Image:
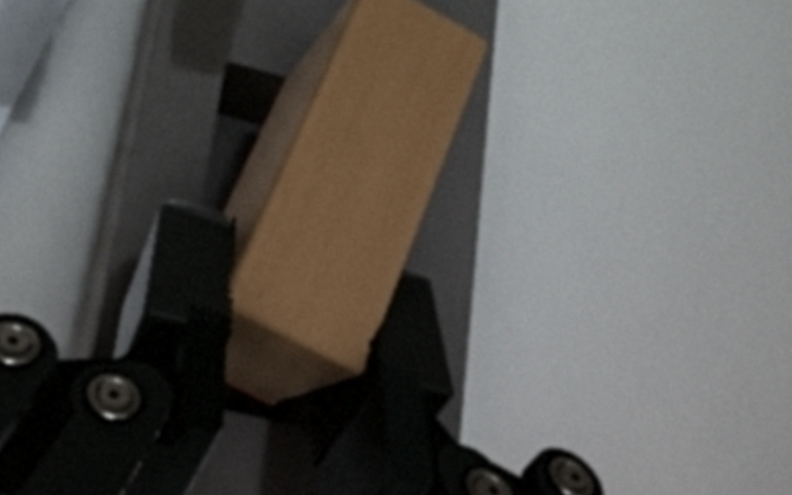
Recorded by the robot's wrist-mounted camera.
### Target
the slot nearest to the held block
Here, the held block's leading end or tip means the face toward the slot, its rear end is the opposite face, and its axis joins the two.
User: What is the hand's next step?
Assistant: Turn the held block 14 deg anticlockwise, as seen from its rear end. Then push it straight in.
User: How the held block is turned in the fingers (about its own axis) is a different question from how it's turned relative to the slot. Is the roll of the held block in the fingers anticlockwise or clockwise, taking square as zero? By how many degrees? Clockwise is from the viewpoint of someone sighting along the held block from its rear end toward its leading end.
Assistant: 12 deg clockwise
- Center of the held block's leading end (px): (279, 234)
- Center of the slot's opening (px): (273, 238)
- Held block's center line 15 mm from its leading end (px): (318, 201)
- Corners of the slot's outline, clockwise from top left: (225, 60), (367, 98), (324, 430), (164, 398)
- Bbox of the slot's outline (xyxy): [164, 60, 367, 430]
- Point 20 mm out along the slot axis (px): (323, 192)
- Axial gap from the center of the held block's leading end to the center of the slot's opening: 1.2 mm
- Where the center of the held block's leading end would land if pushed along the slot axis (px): (276, 236)
